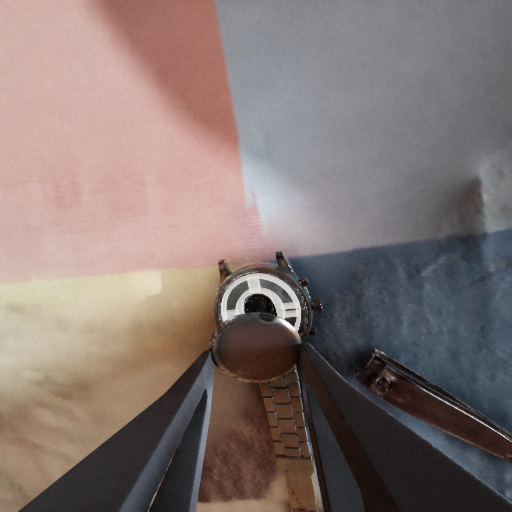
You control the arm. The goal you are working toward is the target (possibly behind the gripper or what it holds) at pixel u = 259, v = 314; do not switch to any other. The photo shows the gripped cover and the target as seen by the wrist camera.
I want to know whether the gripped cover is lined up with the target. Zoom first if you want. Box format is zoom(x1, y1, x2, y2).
zoom(170, 220, 390, 440)
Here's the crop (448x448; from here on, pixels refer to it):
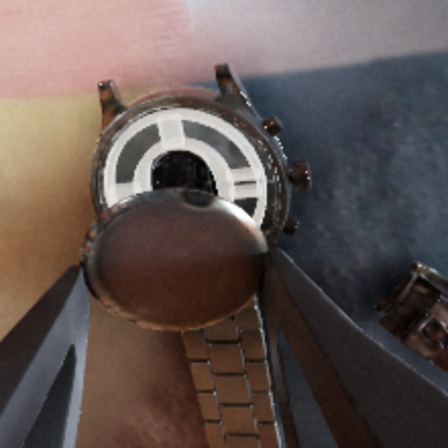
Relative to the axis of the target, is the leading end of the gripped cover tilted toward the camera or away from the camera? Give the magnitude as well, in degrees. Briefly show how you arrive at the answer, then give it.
Leading end at (174, 260)
10 mm back along its center line: (174, 300)
If it were straight, that would be at (163, 290)
The difference has a component of 5.8 px away from the camera
At about 4.41 px/mm, that's 5.8 / 4.41 = 1.3 mm
Its rear end leans asin(1.3 / 10) = 7° that way, so its leading end points toward the camera
Answer: 7 deg toward
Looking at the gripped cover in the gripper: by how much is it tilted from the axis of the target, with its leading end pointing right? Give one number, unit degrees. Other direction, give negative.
-16
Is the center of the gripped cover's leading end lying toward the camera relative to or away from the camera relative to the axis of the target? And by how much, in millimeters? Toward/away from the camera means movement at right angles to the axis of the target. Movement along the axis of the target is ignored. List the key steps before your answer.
Leading end at (174, 260), target at (181, 192)
Gap along the axis ≈ 6.4 mm
Pushed straight on, it lands at (180, 244)
Its miss has a component of 48.1 px away from the camera
Scale that way ≈ 4.06 px/mm
Offset = 48.1 / 4.06 = 11.8 mm
Answer: 11.8 mm away
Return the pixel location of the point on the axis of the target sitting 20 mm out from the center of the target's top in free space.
(159, 242)
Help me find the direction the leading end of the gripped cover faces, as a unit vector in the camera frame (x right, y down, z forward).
[0.00, -0.43, 0.90]
